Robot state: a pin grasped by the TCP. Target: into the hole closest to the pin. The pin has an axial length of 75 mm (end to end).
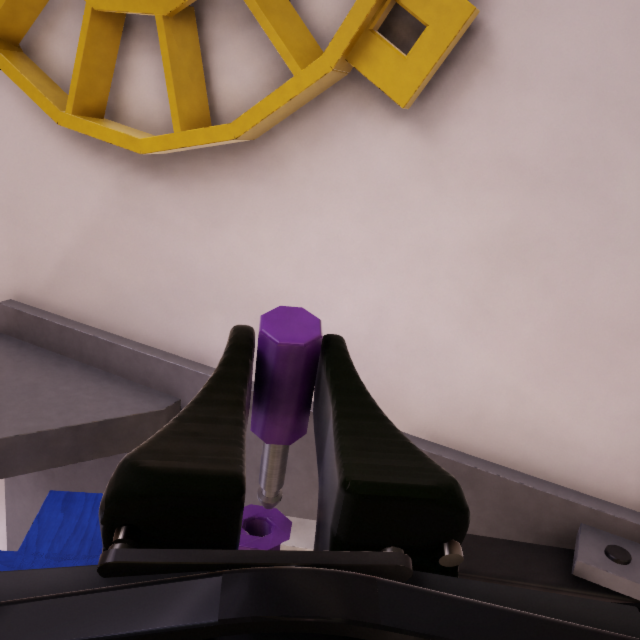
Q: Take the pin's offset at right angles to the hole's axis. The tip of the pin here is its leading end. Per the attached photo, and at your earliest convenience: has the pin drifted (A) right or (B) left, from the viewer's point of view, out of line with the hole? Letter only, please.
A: A
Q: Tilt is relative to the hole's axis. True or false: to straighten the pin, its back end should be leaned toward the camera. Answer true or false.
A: false
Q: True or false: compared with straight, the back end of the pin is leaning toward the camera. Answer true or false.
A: true
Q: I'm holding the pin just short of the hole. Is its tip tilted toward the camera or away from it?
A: Away from the camera.
